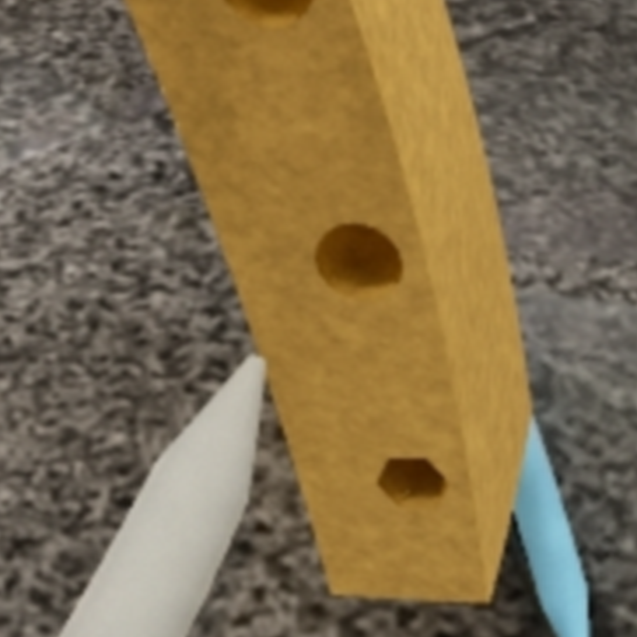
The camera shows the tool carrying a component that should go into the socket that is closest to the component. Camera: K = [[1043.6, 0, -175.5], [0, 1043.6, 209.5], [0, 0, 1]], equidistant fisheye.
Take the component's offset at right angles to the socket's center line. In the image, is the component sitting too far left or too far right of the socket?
Left

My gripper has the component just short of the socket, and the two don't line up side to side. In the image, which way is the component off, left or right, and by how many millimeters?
Left, 8 mm

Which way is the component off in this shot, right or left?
It's off to the left.

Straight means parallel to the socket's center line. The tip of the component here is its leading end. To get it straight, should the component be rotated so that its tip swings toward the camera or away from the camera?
Away from the camera

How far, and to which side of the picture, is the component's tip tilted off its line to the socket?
2° to the left

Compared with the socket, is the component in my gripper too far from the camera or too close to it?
It's too far from the camera.

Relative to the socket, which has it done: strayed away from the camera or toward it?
away
